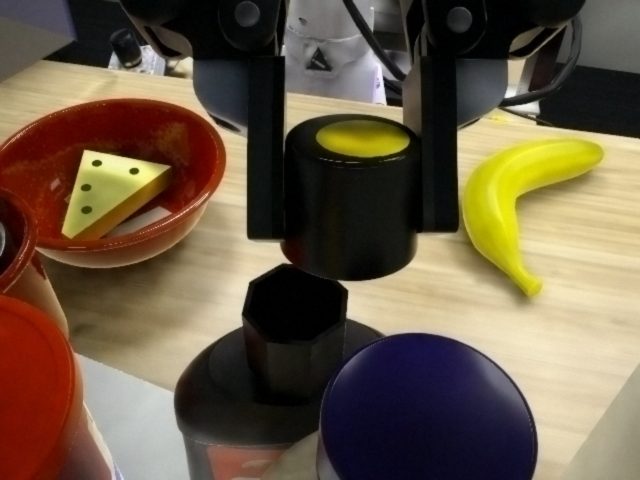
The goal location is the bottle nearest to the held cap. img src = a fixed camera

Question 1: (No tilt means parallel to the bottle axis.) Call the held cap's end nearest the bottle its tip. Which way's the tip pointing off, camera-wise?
Toward the camera.

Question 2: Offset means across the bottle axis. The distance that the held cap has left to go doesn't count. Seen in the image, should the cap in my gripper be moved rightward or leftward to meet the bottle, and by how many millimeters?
Leftward, 12.0 mm

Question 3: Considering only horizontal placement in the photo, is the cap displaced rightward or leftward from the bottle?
It's displaced rightward.

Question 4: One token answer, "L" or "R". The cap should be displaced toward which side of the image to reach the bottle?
L

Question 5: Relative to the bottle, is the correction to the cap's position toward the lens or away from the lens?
Toward the lens

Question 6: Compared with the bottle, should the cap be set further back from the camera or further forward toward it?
Further forward

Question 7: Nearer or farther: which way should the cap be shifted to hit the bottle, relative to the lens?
Nearer
